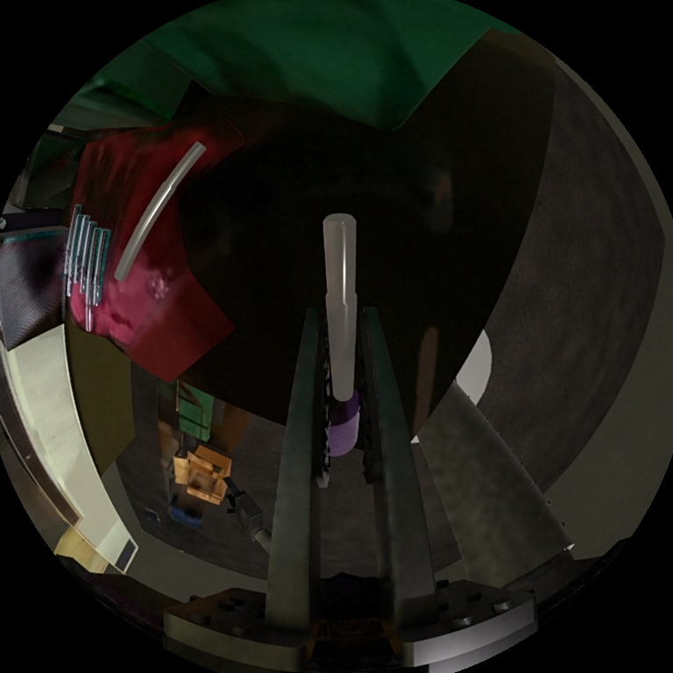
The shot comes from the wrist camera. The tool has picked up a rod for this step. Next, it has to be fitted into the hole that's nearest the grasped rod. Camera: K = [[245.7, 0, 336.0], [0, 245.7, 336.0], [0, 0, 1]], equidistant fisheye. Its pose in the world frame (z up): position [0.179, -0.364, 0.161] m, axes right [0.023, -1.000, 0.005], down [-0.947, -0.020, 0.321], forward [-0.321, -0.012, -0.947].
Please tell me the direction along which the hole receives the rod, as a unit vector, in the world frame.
[-0.92, -0.05, -0.38]

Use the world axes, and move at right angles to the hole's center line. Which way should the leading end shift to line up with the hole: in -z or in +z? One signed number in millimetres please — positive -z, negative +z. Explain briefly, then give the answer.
Move right ≈ -5.9 mm, along [0.06, -1.00, -0.02]
Move away from the camera ≈ -2.5 mm, along [0.38, 0.04, -0.92]
z: -5.9 × -0.02 + -2.5 × -0.92 = 2.4 mm
Answer: -2.4

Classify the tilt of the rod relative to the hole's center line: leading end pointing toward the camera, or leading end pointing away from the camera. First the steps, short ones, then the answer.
If it were straight, the rod would be seen about 35° from end-on
It's seen about 30° from end-on
Its tail end leans 35 - 30 = 5° toward the camera, so its leading end points away from the camera
Answer: away

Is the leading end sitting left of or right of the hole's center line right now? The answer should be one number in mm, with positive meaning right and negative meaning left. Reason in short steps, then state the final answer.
Leading end at (343, 393), hole at (331, 401)
Gap along the axis ≈ 2.1 mm
Pushed straight in, it lands at (343, 396)
Its miss has a component of 12.1 px right
Scale that way ≈ 2.04 px/mm
Offset = 12.1 / 2.04 = 5.9 mm
Answer: +5.9

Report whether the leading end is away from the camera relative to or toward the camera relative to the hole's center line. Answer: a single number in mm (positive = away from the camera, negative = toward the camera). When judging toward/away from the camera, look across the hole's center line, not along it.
+2.5

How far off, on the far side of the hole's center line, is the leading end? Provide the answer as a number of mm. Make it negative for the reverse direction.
+2.5

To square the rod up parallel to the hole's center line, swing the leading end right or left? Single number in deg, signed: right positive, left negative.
0

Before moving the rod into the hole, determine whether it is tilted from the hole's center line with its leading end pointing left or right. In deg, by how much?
0 degrees

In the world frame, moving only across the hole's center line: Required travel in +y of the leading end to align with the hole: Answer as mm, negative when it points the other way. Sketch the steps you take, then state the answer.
Move right ≈ -5.9 mm, along [0.06, -1.00, -0.02]
Move away from the camera ≈ -2.5 mm, along [0.38, 0.04, -0.92]
y: -5.9 × -1.0 + -2.5 × 0.04 = 5.8 mm
Answer: +5.8

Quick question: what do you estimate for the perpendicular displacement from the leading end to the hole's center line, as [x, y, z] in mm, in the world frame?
[-1.3, 5.8, 2.5]

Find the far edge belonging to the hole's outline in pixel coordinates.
(330, 392)

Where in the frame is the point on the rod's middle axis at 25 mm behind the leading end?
(342, 363)

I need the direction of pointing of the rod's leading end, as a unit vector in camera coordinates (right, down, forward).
[0.03, 0.68, 0.73]

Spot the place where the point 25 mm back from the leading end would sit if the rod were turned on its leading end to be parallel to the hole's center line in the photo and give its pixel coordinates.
(342, 358)
